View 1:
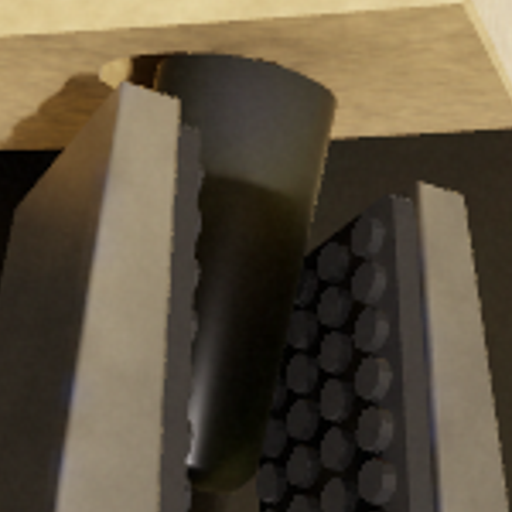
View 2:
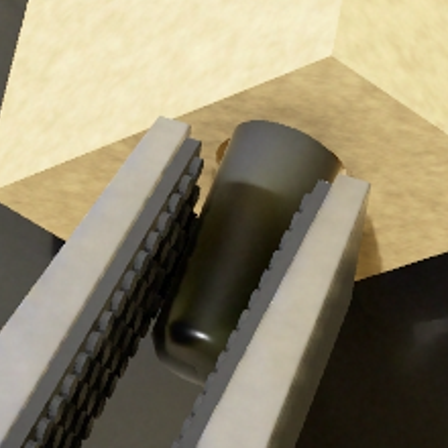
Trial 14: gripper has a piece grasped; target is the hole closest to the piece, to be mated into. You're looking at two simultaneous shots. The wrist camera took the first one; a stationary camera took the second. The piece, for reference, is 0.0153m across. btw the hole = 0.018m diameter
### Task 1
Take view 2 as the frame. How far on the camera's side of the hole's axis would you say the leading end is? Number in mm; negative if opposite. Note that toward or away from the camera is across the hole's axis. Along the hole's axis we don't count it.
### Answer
7.5
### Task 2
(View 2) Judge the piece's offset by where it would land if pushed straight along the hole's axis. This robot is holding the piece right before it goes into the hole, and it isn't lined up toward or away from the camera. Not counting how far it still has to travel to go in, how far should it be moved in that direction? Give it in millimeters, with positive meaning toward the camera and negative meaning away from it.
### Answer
-7.5 mm
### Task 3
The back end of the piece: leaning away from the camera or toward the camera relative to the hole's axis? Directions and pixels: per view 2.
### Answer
Away
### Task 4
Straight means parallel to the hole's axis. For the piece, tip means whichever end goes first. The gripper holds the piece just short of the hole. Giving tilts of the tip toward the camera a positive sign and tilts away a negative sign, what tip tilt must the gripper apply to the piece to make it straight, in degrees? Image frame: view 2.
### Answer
-3°
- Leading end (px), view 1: x=247, y=86
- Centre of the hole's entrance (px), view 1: x=199, y=78
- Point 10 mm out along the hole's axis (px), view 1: x=196, y=189
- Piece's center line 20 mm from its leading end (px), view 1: x=198, y=319
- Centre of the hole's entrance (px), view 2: x=281, y=166
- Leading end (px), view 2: x=286, y=153
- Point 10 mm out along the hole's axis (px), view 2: x=268, y=229
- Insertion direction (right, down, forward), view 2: [0.17, -0.83, 0.53]
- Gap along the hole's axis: 2.1 mm
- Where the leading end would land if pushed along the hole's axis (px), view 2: x=288, y=139
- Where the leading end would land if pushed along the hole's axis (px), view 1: x=248, y=62
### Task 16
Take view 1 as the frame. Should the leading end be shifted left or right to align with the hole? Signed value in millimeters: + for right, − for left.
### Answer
-4.2
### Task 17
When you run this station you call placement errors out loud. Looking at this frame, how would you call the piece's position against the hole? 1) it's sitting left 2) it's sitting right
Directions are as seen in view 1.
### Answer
2
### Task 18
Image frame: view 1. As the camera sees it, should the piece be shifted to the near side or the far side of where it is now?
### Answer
the far side
